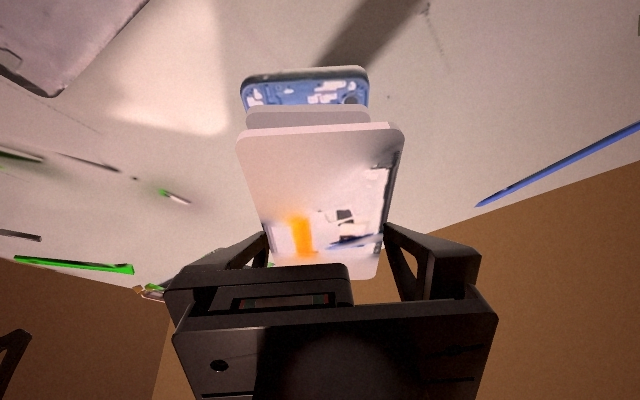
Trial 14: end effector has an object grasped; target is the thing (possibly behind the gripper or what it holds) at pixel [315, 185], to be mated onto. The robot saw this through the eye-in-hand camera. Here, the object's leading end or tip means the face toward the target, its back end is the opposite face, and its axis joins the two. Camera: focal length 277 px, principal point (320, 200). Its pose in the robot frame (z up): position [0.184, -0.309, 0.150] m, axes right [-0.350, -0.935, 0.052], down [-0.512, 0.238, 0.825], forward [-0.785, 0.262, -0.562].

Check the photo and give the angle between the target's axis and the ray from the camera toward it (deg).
53
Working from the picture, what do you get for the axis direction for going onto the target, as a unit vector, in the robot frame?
[0.00, 0.00, -1.00]
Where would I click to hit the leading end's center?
(324, 223)
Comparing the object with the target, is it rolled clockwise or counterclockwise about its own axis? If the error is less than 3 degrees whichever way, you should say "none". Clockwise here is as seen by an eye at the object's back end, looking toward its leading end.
none
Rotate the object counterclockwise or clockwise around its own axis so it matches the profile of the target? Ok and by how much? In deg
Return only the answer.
0 degrees
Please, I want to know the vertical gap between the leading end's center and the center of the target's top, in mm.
42
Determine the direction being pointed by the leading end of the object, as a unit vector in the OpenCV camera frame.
[-0.05, -0.74, 0.67]
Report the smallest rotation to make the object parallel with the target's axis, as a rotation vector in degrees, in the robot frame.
[-3, -7, 0]
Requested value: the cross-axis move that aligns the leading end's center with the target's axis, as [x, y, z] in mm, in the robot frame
[-10.3, 9.0, 0.0]
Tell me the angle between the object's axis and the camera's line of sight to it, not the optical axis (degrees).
53
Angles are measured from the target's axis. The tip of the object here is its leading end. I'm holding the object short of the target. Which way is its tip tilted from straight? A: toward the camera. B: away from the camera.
B
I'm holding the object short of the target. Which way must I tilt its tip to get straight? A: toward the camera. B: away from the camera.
A
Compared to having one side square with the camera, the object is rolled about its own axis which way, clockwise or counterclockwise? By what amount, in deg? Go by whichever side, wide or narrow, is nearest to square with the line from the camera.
1 degree clockwise
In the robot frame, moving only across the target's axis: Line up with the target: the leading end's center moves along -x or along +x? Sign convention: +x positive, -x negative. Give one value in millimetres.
-10
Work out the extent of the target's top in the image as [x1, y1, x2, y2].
[247, 111, 369, 230]
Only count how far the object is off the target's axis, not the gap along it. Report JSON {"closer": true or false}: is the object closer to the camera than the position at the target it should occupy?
{"closer": true}
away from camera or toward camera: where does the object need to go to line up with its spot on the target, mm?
away from camera, 13 mm
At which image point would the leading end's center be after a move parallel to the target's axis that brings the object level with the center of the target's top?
(321, 175)
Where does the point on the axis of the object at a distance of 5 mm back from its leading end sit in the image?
(325, 229)
